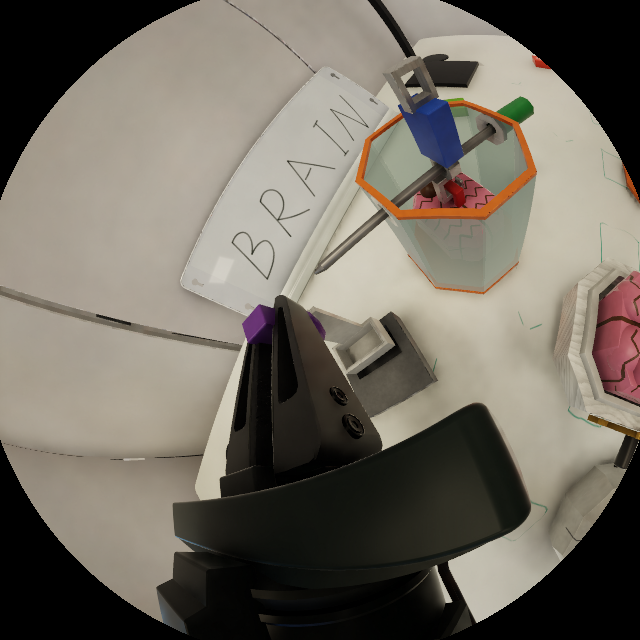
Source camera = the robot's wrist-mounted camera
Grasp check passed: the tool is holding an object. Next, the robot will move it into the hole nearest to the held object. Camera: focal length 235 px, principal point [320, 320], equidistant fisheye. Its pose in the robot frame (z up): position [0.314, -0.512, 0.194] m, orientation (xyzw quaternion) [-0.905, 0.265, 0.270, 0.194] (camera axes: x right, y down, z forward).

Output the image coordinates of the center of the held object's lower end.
[367, 347]
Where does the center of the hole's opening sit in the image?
[372, 352]
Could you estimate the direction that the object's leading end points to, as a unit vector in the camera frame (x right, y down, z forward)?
[0.60, 0.18, 0.78]
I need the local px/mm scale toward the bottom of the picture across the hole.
1.3
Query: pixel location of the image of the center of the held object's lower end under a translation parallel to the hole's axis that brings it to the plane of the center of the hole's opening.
[371, 348]
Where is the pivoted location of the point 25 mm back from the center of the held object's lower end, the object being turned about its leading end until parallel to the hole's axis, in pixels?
[352, 343]
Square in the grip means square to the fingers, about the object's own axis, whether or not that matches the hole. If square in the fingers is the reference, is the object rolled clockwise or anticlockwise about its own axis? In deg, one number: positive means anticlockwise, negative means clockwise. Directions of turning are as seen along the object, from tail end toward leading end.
1.0
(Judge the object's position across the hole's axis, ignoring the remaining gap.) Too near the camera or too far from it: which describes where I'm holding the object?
Too far from it.
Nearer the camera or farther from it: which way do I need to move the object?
Nearer the camera.
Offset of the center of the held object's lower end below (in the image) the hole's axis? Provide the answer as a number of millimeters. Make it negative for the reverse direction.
-3
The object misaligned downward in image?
No
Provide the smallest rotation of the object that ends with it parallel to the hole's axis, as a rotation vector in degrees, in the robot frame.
[-1, 1, 0]
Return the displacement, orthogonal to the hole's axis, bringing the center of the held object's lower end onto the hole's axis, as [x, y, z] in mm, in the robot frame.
[-0.5, -3.1, 0.0]
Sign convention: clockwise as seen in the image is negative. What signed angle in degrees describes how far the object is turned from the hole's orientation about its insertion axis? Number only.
2.3
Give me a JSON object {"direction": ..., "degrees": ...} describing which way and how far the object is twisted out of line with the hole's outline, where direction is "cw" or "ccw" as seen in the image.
{"direction": "ccw", "degrees": 2.3}
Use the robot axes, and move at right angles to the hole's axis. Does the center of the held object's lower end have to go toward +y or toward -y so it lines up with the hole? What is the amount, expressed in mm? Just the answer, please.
3 mm -y
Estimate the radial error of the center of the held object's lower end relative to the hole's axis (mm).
3
